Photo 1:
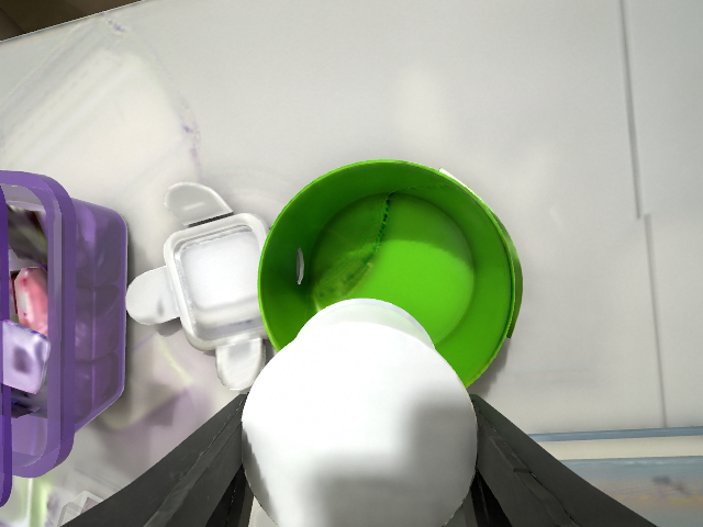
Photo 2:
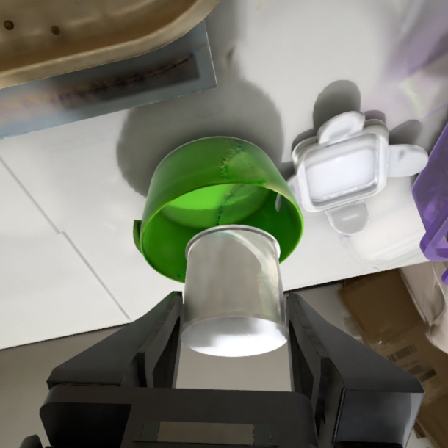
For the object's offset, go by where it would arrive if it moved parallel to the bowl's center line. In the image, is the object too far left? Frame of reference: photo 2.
No
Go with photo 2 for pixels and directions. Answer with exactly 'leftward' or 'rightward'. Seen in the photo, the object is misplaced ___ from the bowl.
rightward
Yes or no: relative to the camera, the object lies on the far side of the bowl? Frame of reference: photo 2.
No
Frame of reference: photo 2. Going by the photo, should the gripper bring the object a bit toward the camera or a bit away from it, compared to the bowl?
A bit away from the camera, 23.2 mm.
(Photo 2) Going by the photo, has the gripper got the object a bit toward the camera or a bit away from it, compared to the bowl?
A bit toward the camera, 23.2 mm.
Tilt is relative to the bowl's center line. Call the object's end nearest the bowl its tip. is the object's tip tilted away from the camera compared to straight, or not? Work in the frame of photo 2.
no
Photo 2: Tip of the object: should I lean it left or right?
Left.
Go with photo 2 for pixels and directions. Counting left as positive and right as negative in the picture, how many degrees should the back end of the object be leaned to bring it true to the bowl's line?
-8°
